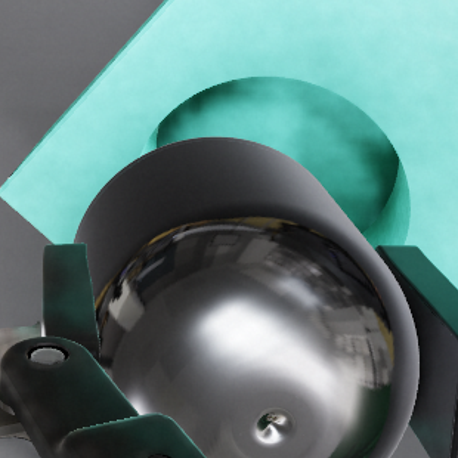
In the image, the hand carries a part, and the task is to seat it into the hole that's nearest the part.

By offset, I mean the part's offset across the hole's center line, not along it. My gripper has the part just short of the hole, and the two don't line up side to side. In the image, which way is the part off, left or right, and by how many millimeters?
Left, 8.4 mm

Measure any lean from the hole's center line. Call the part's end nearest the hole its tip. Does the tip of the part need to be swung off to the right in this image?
Yes.

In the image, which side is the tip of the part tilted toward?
Left

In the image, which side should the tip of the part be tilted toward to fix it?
Right

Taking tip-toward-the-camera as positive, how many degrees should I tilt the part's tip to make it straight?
5 degrees

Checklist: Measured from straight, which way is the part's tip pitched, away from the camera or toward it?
The tip is pitched 5° away from the camera.

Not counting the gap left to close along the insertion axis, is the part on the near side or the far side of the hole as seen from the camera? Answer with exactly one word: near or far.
far
